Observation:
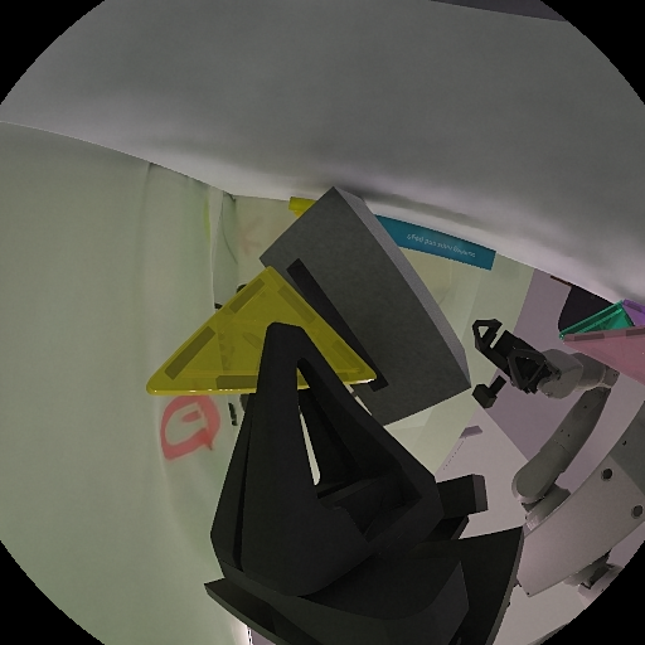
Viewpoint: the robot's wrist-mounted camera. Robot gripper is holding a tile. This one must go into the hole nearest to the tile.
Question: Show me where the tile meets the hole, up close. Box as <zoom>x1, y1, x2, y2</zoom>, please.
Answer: <zoom>200, 190, 460, 450</zoom>
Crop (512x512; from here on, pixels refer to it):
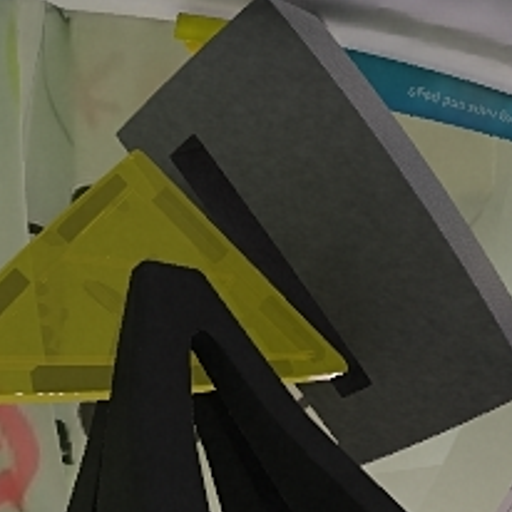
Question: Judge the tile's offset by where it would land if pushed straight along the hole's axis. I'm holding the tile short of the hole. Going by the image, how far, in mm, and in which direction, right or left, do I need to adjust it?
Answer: 3.5 mm, right
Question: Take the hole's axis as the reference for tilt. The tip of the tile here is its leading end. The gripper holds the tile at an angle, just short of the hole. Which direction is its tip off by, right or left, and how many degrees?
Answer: Left, 6 degrees
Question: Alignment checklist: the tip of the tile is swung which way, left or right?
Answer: left
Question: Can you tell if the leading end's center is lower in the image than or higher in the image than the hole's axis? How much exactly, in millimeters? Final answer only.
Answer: Higher, 3.0 mm
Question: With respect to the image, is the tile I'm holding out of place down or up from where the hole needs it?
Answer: up
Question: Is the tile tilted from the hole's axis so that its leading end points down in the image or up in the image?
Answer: Up
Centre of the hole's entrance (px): (271, 270)
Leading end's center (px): (243, 268)
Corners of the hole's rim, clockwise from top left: (168, 156), (194, 132), (373, 384), (342, 398)
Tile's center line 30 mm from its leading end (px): (197, 358)
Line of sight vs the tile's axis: 38°
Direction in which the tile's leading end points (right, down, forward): [0.28, -0.54, 0.79]
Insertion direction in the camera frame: [0.39, -0.30, 0.87]
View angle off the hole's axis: 28°
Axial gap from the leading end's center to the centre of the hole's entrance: 9.3 mm
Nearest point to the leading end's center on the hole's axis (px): (257, 283)
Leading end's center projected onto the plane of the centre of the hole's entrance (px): (258, 256)
